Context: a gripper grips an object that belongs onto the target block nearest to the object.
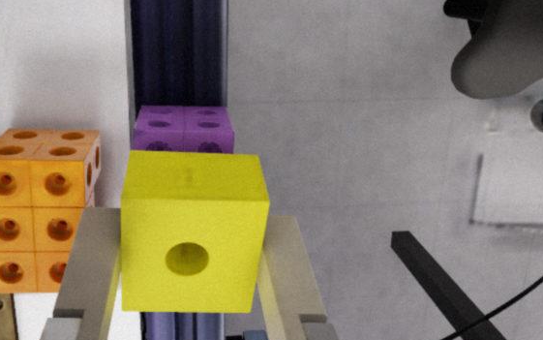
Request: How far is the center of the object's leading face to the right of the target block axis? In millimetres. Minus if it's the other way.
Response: +3

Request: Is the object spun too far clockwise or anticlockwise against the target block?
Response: clockwise

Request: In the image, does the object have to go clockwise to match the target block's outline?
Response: No.

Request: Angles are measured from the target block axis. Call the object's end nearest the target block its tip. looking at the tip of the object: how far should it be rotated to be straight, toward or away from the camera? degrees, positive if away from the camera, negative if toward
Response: +11°

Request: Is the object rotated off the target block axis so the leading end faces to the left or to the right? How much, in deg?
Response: Right, 1 degree

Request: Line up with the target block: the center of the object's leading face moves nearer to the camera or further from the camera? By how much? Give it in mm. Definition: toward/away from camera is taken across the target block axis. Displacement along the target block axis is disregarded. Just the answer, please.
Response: 0 mm

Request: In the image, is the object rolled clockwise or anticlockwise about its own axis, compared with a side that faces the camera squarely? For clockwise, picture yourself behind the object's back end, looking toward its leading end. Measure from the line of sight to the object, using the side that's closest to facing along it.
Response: Clockwise
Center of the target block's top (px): (183, 197)
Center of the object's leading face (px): (190, 207)
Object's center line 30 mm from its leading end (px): (191, 260)
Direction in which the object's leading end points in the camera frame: [-0.07, -0.46, 0.88]
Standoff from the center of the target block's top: 9 mm
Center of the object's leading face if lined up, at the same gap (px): (183, 207)
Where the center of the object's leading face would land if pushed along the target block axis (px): (190, 198)
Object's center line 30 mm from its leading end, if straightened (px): (192, 246)
